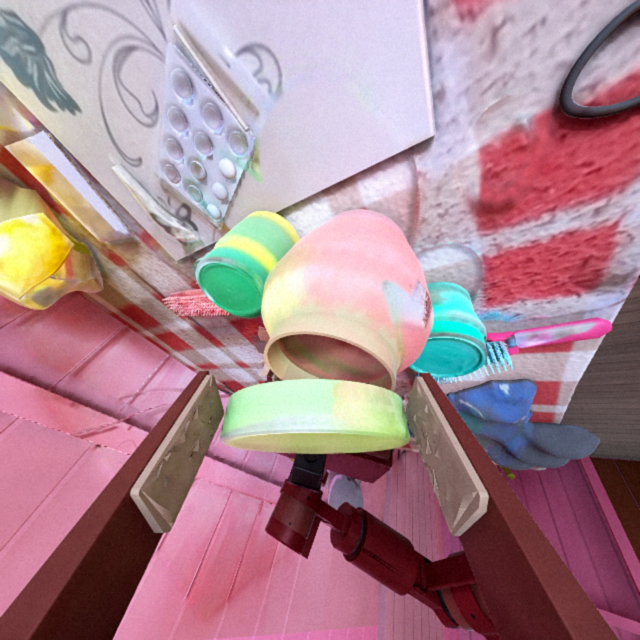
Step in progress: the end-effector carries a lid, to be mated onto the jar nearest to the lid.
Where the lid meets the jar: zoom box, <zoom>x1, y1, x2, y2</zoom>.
<zoom>180, 240, 500, 560</zoom>
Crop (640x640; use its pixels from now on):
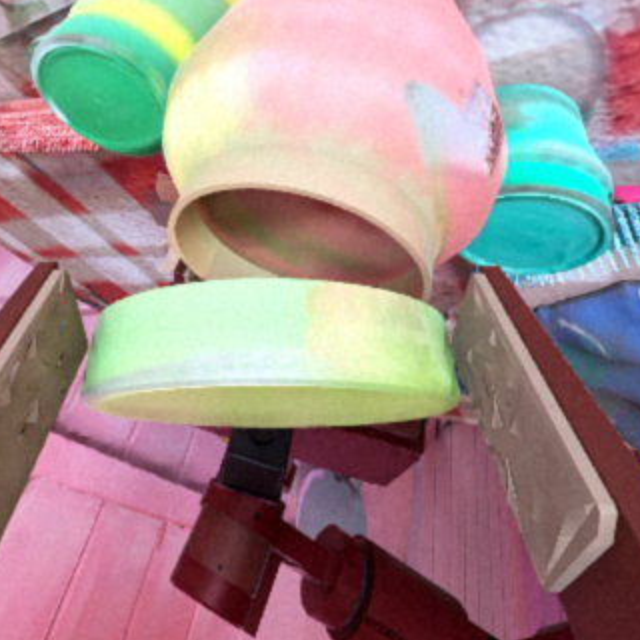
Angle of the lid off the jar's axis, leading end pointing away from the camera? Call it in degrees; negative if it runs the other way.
-4.8
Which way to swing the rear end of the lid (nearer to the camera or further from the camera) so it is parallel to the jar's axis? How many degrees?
Nearer, 4.8°
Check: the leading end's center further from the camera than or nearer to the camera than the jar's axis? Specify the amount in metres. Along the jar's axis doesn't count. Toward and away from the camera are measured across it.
Nearer, 0.0057 m
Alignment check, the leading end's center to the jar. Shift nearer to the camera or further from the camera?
Further
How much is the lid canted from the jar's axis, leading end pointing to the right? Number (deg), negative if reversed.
-15.6
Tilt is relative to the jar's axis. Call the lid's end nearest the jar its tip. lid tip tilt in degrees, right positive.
-15.6
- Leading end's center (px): (271, 338)
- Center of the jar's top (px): (292, 269)
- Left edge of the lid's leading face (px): (101, 334)
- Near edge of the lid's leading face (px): (293, 278)
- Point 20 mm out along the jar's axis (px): (274, 335)
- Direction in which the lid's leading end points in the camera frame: [0.00, -0.81, 0.58]
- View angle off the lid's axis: 76.7°
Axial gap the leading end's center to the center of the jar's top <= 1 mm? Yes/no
No
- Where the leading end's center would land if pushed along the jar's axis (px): (293, 260)
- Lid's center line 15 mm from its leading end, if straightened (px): (253, 402)
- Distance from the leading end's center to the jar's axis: 0.0057 m
